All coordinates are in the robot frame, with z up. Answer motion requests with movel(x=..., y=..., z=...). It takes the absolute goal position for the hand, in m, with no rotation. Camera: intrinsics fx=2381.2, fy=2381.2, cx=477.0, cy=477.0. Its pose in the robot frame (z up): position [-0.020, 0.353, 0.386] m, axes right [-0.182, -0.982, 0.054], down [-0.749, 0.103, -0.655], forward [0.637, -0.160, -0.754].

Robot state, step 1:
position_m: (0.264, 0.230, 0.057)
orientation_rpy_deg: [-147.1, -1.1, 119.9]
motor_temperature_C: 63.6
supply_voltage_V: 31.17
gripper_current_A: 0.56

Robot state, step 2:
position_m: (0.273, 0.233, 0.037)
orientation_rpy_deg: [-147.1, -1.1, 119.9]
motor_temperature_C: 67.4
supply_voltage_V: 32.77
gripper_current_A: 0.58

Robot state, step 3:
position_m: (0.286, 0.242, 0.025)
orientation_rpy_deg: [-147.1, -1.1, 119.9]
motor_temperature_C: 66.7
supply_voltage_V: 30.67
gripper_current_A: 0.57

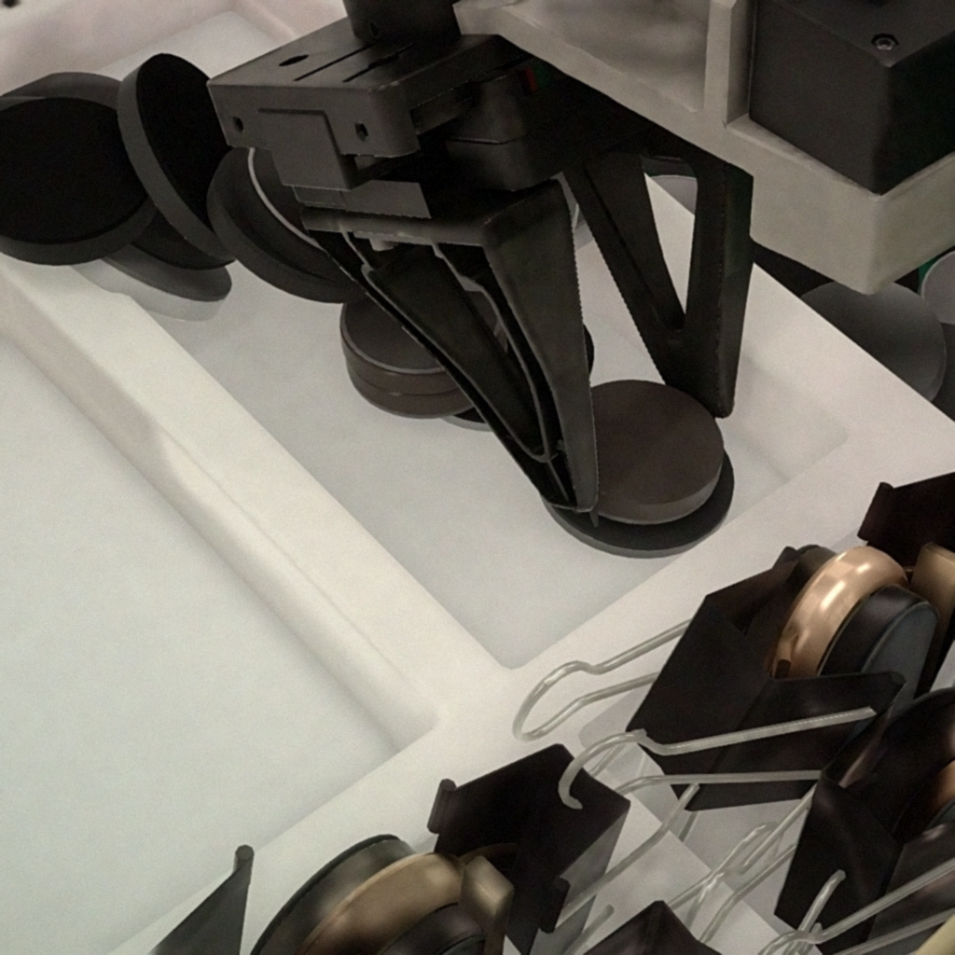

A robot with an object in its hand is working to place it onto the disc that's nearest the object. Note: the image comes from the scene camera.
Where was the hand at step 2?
(0.273, 0.233, 0.037)

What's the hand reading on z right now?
0.025 m

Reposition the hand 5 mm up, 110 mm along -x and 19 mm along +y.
movel(x=0.176, y=0.261, z=0.030)
